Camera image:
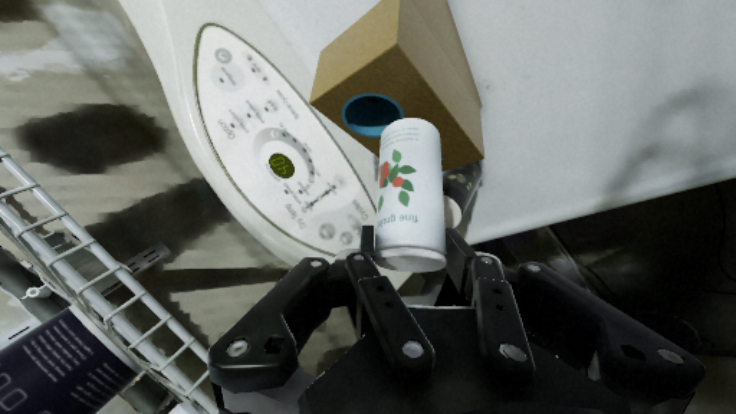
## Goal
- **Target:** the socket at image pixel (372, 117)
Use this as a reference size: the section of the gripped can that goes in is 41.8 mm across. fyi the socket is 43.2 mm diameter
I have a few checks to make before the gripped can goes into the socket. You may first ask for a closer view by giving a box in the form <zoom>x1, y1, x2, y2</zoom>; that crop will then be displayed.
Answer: <zoom>270, 0, 530, 260</zoom>
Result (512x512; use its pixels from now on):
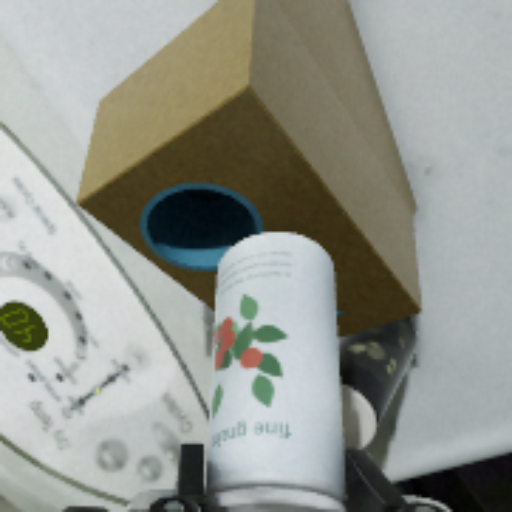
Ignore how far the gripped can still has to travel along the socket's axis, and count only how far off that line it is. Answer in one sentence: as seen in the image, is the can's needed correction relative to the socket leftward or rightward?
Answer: Its needed correction is leftward.
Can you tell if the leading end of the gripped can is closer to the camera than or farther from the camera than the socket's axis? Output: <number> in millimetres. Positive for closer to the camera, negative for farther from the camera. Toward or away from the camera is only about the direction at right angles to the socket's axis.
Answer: 8.0
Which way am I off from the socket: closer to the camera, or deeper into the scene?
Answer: Closer to the camera.
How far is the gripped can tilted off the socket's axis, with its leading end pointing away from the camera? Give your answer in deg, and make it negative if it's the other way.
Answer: 0
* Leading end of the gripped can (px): x=274, y=269
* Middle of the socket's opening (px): x=201, y=231
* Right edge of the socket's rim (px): x=256, y=234
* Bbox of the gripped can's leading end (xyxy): [219, 230, 332, 302]
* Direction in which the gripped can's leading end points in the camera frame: [0.08, -0.91, 0.41]
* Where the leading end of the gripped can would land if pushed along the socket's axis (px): x=276, y=220
